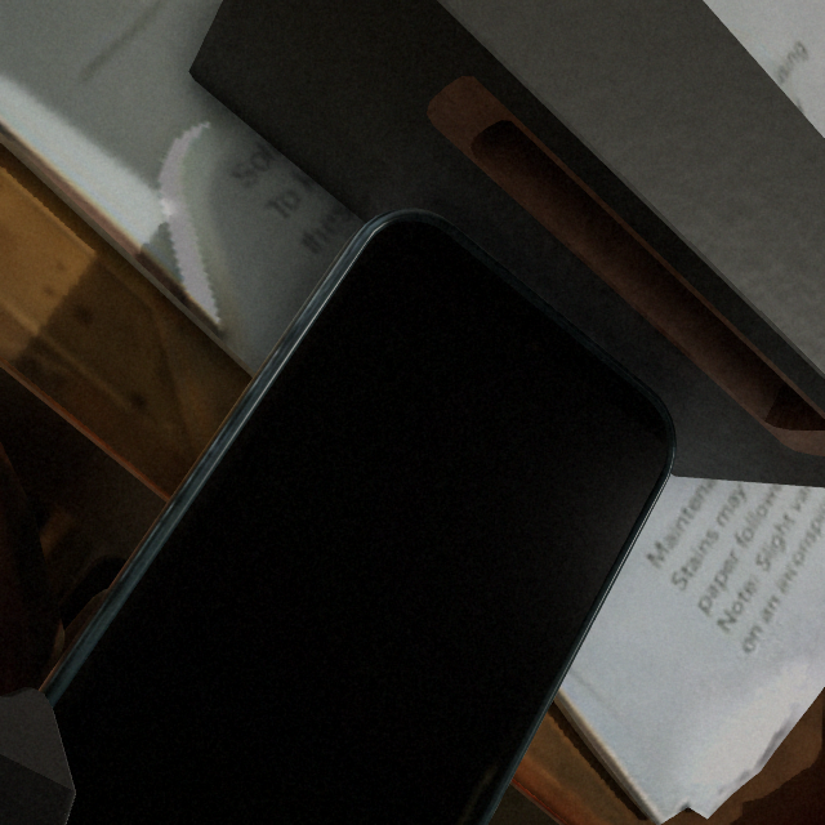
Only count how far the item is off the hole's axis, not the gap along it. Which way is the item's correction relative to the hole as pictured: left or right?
Right

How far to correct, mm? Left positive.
-16.4 mm

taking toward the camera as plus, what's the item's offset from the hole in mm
-21.1 mm

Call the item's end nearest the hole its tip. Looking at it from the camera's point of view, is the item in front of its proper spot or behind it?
behind

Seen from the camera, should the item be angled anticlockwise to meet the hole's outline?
No

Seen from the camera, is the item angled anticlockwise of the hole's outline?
Yes

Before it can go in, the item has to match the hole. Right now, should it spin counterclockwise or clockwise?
clockwise
